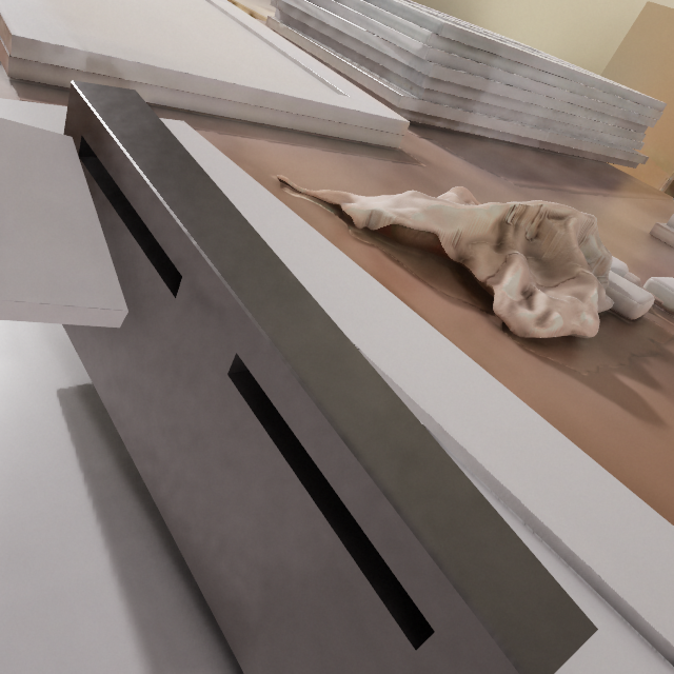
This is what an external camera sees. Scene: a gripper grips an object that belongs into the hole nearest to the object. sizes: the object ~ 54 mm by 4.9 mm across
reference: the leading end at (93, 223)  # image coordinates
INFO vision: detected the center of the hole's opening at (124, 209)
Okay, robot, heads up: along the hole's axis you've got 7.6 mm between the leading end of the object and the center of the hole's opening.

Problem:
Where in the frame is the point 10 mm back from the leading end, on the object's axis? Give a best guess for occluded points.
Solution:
(43, 214)

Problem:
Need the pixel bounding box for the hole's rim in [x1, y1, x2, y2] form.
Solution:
[78, 135, 182, 298]

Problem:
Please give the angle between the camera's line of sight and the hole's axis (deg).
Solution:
66 deg

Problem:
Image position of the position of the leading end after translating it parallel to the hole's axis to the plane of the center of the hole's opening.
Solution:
(128, 223)

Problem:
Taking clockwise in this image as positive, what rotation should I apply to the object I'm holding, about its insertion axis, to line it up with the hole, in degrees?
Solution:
-8°

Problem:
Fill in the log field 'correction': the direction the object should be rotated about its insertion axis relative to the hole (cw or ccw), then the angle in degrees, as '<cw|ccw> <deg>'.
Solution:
ccw 8

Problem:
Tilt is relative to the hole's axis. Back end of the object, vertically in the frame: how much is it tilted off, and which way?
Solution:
10°, up

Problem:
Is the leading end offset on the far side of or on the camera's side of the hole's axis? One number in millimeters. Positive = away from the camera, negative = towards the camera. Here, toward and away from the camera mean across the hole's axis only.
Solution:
-1.7

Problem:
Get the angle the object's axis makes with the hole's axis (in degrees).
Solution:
10 deg
